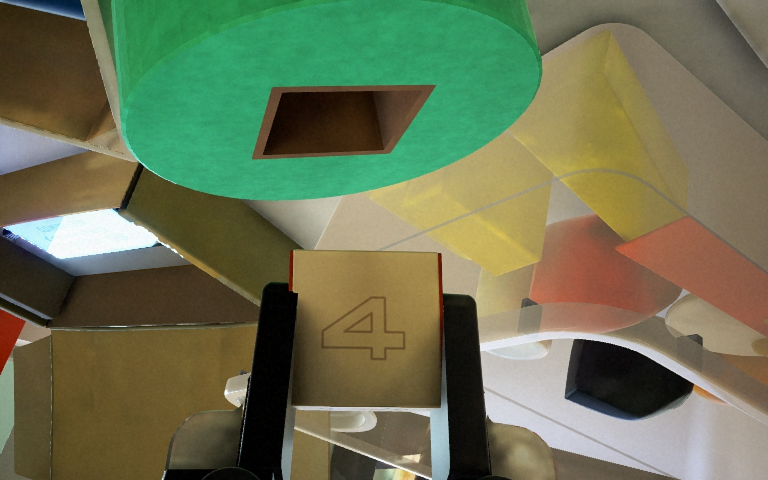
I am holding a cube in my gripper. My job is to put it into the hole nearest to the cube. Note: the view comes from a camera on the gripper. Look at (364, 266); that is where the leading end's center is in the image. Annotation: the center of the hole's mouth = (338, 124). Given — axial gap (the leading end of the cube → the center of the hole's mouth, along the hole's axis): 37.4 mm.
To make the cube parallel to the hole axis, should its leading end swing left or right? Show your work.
Leading end at (364, 266)
20 mm back along its center line: (362, 361)
If it were straight, that would be at (380, 359)
The difference has a component of 18.1 px left
At about 4.89 px/mm, that's 18.1 / 4.89 = 3.7 mm
Its back end leans asin(3.7 / 20) = 11° that way, so its leading end points right
=> Left
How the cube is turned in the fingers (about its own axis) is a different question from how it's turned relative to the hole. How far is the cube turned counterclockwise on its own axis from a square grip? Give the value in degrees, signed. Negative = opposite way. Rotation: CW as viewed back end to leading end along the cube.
1
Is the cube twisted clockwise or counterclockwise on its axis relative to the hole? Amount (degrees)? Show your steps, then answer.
Across its leading end, its midline runs from (294, 264) to (433, 267)
Matched to the hole, that would run from (295, 260) to (429, 270)
So it's rolled about 14° counterclockwise
=> 14° counterclockwise
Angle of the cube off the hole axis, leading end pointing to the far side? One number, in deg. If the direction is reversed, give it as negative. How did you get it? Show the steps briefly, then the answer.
Leading end at (364, 266)
20 mm back along its center line: (362, 361)
If it were straight, that would be at (380, 359)
The difference has a component of 0.4 px to the far side
At about 0.64 px/mm, that's 0.4 / 0.64 = 0.6 mm
Its back end leans asin(0.6 / 20) = 2° that way, so its leading end points to the near side
=> -2
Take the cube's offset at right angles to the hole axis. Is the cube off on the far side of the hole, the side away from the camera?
No
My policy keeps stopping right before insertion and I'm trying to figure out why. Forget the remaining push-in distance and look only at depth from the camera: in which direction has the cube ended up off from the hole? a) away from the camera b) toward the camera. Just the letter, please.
b
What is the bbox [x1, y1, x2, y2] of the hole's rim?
[262, 90, 423, 155]
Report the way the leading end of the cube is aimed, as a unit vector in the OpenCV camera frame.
[0.01, -0.97, 0.25]
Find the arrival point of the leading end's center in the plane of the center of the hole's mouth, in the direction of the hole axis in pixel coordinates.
(336, 108)
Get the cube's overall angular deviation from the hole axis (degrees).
11
